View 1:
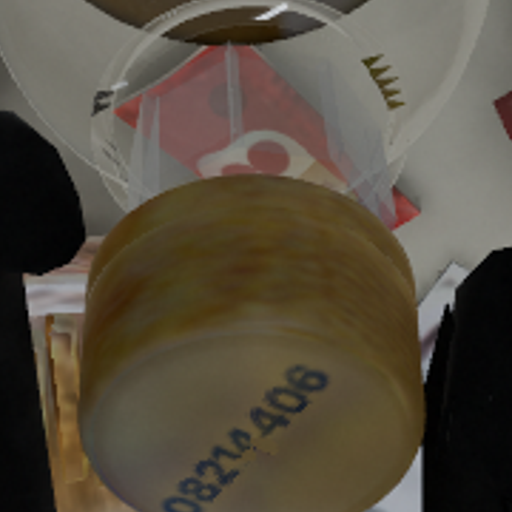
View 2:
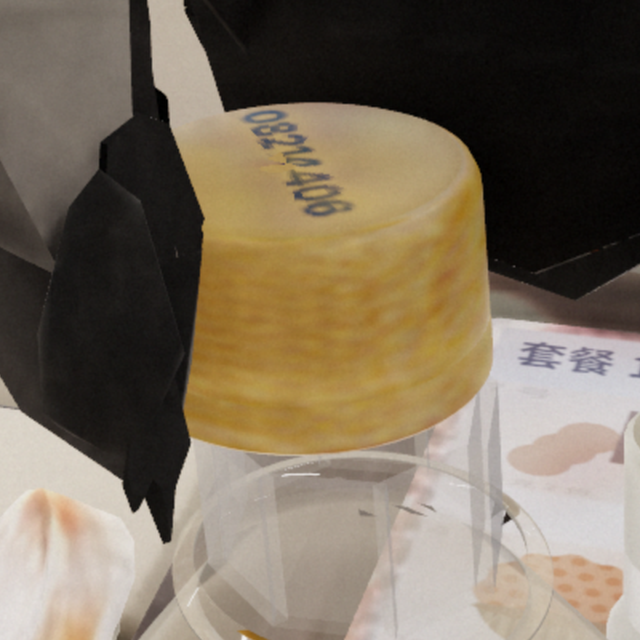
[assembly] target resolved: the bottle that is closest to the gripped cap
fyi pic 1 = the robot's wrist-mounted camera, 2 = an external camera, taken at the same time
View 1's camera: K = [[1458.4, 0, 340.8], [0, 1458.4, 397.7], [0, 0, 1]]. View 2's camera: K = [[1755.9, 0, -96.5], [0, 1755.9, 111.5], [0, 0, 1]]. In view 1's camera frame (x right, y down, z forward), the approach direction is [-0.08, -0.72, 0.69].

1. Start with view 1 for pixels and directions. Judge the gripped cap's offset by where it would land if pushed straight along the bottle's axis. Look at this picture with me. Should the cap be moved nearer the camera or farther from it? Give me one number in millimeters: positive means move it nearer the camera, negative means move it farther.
+5.1 mm
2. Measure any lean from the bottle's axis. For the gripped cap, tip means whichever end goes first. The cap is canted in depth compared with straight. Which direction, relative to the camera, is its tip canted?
Toward the camera
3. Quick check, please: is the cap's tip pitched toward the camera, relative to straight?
Yes
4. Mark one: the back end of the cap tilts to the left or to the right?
left
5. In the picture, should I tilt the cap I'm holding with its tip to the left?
Yes
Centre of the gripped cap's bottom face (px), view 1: (252, 297)
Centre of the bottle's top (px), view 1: (261, 242)
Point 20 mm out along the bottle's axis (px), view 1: (273, 408)
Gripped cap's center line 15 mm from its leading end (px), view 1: (252, 424)
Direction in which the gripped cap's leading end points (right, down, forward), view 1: [-0.04, -0.74, 0.67]
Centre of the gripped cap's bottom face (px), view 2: (302, 359)
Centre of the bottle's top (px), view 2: (344, 403)
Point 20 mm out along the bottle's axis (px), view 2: (328, 175)
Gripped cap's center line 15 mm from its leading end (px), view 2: (289, 189)
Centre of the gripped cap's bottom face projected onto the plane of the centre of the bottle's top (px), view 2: (304, 374)
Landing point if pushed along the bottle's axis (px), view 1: (251, 286)
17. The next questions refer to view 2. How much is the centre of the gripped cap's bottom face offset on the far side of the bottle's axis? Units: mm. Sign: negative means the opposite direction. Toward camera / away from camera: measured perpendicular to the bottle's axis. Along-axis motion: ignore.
4.2
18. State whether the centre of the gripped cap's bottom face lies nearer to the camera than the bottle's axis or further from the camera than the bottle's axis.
Further
